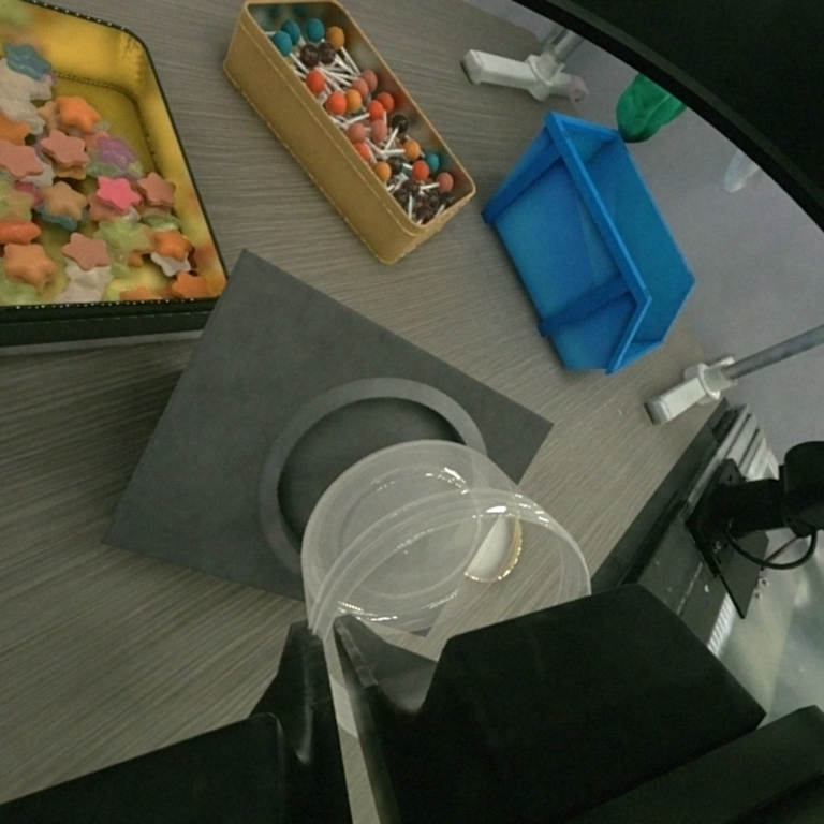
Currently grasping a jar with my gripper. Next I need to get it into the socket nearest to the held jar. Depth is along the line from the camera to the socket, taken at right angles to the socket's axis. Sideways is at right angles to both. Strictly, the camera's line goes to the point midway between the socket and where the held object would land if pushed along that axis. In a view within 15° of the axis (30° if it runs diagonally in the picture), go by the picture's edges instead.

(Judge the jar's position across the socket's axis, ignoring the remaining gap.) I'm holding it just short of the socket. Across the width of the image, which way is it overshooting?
To the right.

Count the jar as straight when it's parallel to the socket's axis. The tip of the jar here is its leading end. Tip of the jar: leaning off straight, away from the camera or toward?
Toward

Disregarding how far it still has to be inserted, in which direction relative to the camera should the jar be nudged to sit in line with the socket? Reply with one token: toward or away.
toward

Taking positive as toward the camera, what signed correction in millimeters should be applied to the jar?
+9.2 mm
